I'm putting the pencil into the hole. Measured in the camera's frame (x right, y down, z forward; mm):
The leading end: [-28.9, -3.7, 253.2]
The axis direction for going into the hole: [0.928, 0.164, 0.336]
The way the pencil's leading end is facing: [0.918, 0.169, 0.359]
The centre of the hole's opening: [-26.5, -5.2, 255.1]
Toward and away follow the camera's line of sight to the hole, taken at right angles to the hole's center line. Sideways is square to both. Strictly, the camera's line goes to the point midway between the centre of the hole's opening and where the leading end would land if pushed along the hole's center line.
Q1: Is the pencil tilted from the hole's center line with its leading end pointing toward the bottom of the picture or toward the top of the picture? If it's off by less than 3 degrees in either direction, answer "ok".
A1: ok
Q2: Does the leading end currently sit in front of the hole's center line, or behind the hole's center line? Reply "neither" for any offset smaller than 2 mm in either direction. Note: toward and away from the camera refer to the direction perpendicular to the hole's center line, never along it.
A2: neither
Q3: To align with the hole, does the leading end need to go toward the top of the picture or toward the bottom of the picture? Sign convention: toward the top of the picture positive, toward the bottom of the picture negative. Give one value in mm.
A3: 1.9
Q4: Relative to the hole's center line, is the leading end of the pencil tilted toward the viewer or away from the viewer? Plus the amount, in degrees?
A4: Away, 1.4 degrees
